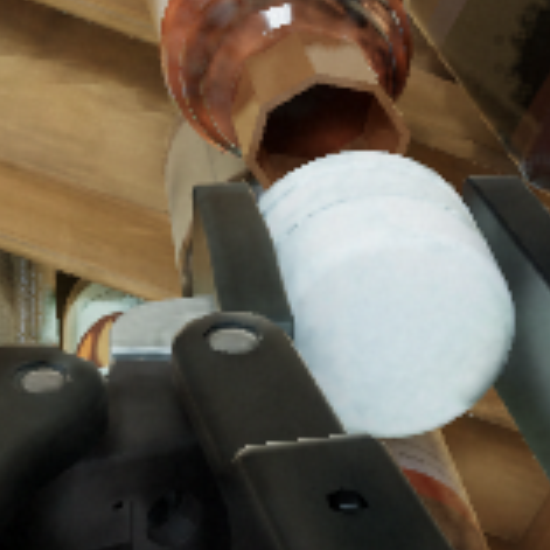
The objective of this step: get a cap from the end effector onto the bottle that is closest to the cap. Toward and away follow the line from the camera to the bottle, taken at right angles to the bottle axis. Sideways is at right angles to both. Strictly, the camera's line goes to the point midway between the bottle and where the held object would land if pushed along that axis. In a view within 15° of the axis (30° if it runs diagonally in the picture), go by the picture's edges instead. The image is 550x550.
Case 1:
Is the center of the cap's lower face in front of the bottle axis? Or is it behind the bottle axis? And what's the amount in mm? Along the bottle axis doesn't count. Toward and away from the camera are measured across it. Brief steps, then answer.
Leading end at (356, 252), bottle at (327, 147)
Gap along the axis ≈ 27.2 mm
Pushed straight on, it lands at (315, 153)
Its miss has a component of 0.9 px away from the viewer
Scale that way ≈ 6.04 px/mm
Offset = 0.9 / 6.04 = 0.1 mm
Answer: 0.1 mm behind
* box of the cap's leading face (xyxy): [240, 148, 472, 351]
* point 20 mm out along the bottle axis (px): (357, 217)
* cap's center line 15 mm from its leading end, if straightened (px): (384, 321)
